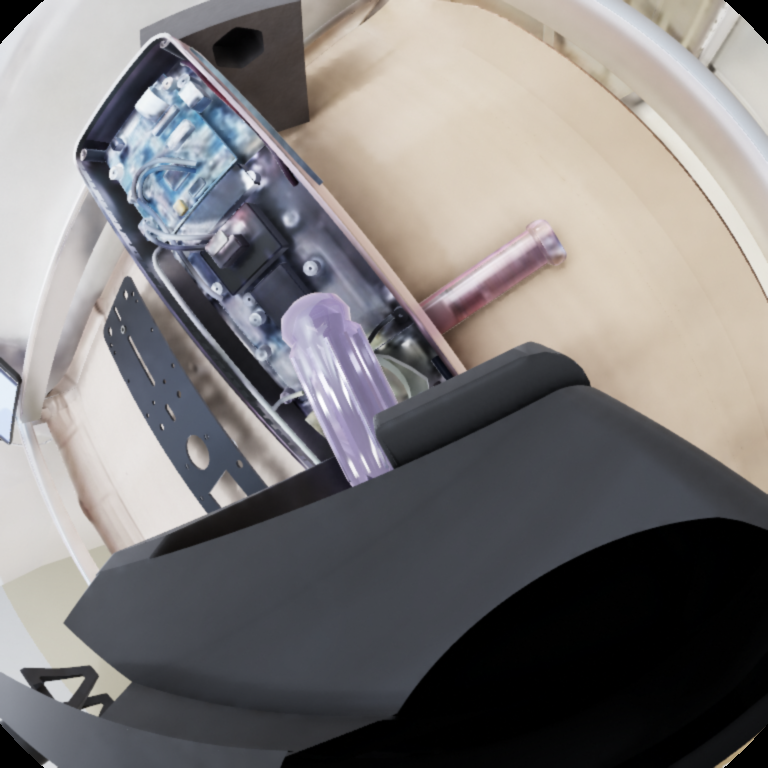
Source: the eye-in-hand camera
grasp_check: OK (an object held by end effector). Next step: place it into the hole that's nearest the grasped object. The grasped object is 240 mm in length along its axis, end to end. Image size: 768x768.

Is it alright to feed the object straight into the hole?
Not yet. Move the object 16.5 mm right and 9.5 mm to the far side. Then push it straight in.

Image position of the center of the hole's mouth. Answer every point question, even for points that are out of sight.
(238, 48)

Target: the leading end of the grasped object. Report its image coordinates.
(305, 301)

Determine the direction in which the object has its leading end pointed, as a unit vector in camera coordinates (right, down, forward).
[-0.43, -0.90, 0.04]

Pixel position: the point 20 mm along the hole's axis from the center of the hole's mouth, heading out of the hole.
(246, 63)

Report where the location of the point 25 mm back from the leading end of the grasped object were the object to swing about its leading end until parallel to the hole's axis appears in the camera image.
(338, 374)

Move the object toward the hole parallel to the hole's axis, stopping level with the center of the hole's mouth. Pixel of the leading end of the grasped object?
(204, 49)
